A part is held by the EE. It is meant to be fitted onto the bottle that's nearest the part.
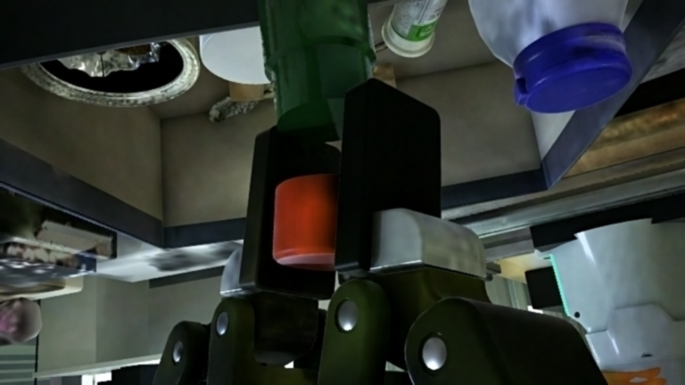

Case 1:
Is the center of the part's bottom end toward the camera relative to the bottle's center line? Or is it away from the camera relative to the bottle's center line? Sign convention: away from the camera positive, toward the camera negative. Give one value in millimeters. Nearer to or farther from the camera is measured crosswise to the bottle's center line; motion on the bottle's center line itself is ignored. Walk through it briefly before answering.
Leading end at (337, 191), bottle at (328, 122)
Gap along the axis ≈ 16.3 mm
Pushed straight on, it lands at (328, 121)
Its miss has a component of 0.7 px toward the camera
Scale that way ≈ 1.9 px/mm
Offset = 0.7 / 1.9 = 0.4 mm
Answer: -0.4

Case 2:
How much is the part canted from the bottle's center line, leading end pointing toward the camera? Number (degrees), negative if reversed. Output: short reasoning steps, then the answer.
If it were straight, the part would be seen about 72° from end-on
It's seen about 74° from end-on
Its back end leans 74 - 72 = 2° away from the camera, so its leading end points toward the camera
Answer: 2

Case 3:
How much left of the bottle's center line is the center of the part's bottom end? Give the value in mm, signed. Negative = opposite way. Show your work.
Leading end at (337, 191), bottle at (328, 122)
Gap along the axis ≈ 16.3 mm
Pushed straight on, it lands at (328, 121)
Its miss has a component of 0.5 px right
Scale that way ≈ 4.52 px/mm
Offset = 0.5 / 4.52 = 0.1 mm
Answer: -0.1

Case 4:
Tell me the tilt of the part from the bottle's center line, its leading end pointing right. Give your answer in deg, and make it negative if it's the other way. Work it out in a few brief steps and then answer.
Leading end at (337, 191)
10 mm back along its center line: (336, 238)
If it were straight, that would be at (342, 237)
The difference has a component of 6.6 px left
At about 4.83 px/mm, that's 6.6 / 4.83 = 1.4 mm
Its back end leans asin(1.4 / 10) = 8° that way, so its leading end points right
Answer: 8
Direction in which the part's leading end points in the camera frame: [0.02, -0.96, 0.27]
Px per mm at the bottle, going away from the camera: 1.9
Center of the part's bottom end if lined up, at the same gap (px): (336, 192)
